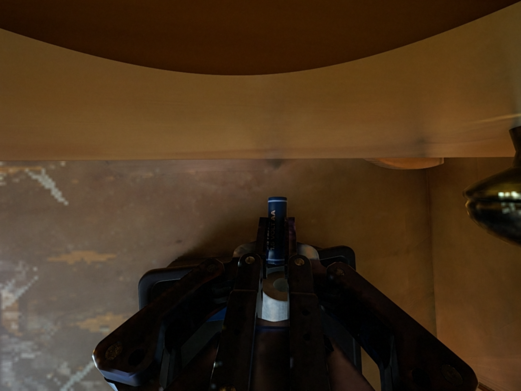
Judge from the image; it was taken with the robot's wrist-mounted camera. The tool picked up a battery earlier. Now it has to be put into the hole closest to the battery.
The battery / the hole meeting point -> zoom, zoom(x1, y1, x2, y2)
zoom(210, 180, 350, 320)
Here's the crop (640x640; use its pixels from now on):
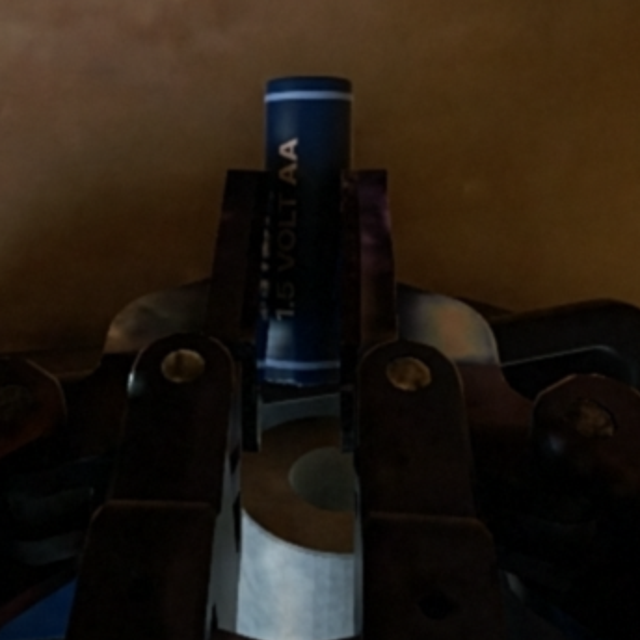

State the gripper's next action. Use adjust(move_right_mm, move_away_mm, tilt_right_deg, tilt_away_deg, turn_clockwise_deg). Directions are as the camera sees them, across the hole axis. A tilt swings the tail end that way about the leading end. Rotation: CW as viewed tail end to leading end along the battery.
adjust(5.7, 0.0, 1, -20, 0)
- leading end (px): (302,383)
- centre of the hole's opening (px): (336,477)
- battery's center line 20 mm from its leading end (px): (304,255)
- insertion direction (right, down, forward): [0.01, 0.96, 0.27]
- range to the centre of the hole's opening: 17.7 cm
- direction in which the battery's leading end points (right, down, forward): [-0.02, 1.00, -0.08]
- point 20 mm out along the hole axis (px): (339,368)
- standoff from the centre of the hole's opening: 17.2 mm
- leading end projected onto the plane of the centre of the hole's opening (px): (301,475)
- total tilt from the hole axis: 20.3°
